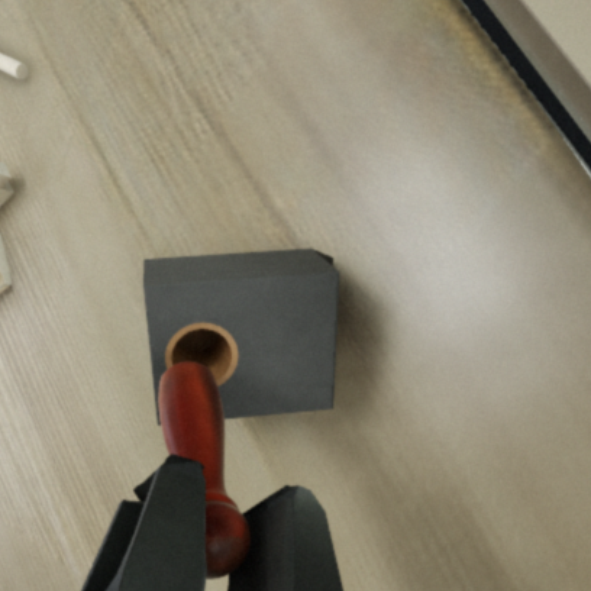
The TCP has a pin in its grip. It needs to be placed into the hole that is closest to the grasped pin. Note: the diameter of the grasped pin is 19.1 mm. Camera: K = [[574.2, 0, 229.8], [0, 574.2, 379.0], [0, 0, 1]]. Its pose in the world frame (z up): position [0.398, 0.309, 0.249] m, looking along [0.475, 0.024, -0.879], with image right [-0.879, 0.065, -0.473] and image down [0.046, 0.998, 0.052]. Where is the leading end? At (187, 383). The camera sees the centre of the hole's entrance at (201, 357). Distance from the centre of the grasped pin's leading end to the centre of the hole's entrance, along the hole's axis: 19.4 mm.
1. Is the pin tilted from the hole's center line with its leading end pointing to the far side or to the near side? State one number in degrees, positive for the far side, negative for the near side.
-9

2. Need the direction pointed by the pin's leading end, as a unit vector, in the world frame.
[0.49, -0.54, -0.68]

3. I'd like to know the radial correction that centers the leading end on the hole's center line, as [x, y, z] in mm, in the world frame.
[-5.4, -0.6, -3.4]
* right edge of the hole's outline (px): (231, 352)
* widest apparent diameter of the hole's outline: 60 px
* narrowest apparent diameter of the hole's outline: 55 px
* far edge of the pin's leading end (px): (191, 406)
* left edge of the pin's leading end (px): (159, 388)
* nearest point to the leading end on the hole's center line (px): (207, 380)
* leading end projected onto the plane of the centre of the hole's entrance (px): (183, 360)
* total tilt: 9°
